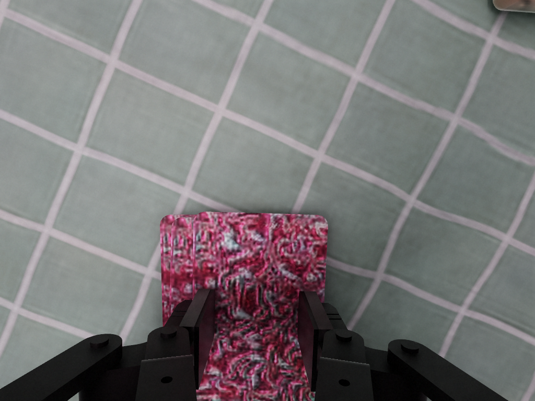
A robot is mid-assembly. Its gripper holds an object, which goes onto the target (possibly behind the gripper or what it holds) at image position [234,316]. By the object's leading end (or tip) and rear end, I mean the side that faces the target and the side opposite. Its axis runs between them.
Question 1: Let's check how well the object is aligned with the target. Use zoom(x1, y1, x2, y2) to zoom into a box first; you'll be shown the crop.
zoom(110, 91, 420, 401)
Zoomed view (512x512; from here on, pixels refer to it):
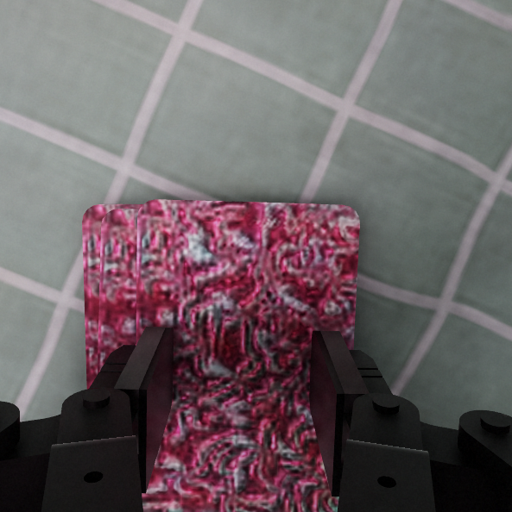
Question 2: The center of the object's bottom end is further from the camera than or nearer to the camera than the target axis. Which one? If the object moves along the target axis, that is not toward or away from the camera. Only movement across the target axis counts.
nearer
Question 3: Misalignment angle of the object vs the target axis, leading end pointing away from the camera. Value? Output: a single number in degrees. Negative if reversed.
0.8
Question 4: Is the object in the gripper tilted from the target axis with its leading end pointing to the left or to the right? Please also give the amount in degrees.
0.2° left
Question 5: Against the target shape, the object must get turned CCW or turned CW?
CW
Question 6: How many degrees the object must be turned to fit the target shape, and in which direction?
1.7° clockwise
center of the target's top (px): [206, 372]
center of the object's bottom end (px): [204, 362]
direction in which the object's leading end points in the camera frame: [-0.05, -0.11, 0.99]
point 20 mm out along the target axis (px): [202, 410]
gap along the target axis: 1.6 mm
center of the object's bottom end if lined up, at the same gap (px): [205, 374]
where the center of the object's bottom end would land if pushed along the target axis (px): [204, 360]
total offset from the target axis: 3.4 mm
